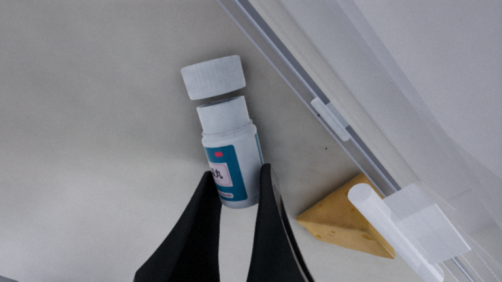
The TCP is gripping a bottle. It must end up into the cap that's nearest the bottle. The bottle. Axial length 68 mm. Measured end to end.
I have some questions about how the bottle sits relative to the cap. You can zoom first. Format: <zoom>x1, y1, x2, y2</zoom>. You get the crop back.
<zoom>120, 80, 280, 240</zoom>
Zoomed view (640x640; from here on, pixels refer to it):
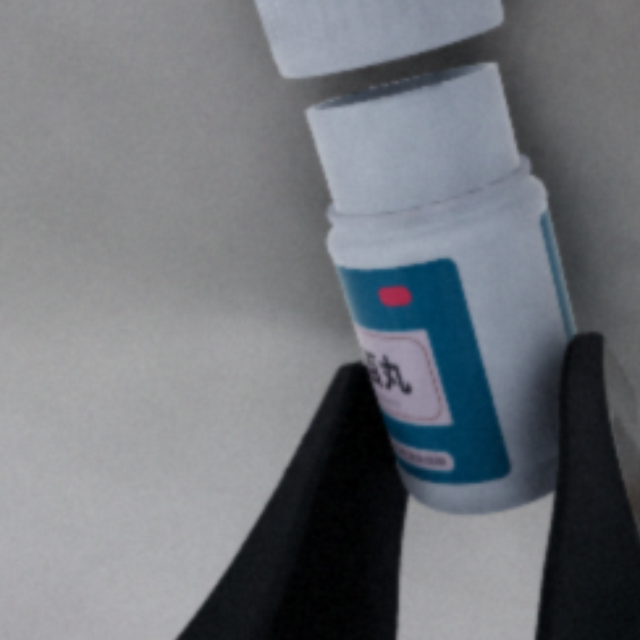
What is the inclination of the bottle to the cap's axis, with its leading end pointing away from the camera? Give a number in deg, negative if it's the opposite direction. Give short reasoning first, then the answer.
Leading end at (402, 86)
50 mm back along its center line: (478, 366)
If it were straight, that would be at (479, 357)
The difference has a component of 9.9 px toward the camera
At about 2.7 px/mm, that's 9.9 / 2.7 = 3.7 mm
Its back end leans asin(3.7 / 50) = 4° that way, so its leading end points away from the camera
Final answer: 4
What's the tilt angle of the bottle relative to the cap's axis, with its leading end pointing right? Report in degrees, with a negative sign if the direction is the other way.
1
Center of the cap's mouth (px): (394, 46)
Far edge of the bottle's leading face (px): (400, 80)
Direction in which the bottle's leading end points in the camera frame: [-0.22, -0.93, -0.29]
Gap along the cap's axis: 6.0 mm
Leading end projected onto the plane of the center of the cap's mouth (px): (391, 48)
